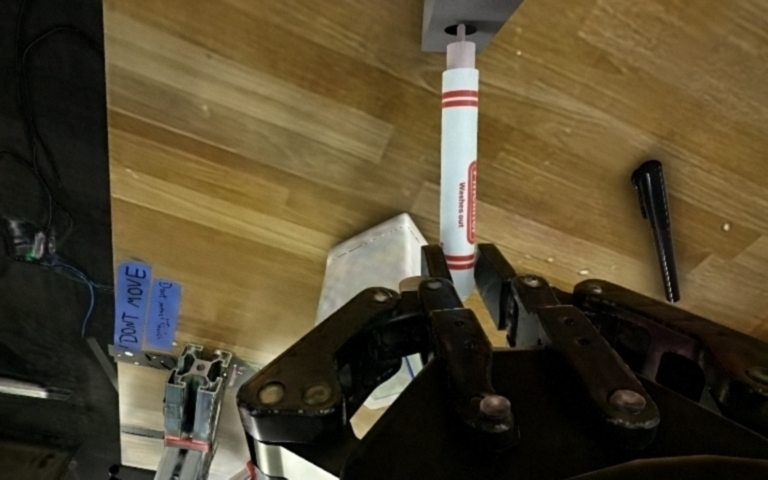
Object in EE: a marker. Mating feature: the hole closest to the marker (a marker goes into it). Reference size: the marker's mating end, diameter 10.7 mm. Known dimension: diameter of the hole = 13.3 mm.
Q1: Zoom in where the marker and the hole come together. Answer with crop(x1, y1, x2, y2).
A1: crop(400, 0, 530, 130)
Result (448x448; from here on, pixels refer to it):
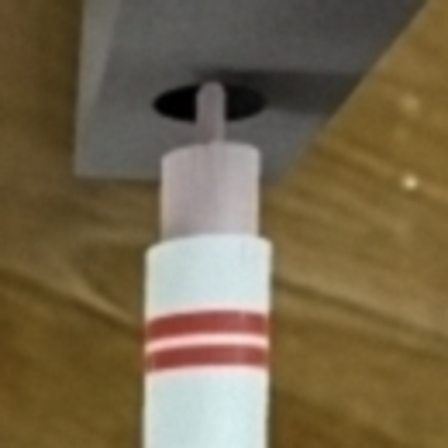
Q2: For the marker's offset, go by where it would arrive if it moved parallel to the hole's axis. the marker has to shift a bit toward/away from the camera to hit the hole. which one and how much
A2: away, 7 mm
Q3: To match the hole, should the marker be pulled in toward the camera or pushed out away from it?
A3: Pushed out
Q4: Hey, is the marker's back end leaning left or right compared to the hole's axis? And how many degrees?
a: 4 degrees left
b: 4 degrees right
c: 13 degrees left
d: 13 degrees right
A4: b
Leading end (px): (211, 82)
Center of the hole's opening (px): (209, 104)
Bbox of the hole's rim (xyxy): [152, 84, 268, 123]
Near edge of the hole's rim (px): (211, 84)
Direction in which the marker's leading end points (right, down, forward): [-0.02, -0.98, -0.20]
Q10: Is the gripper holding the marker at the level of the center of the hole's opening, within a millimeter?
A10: Yes
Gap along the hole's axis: 0 mm
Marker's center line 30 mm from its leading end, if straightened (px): (189, 362)
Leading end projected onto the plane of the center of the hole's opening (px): (211, 82)
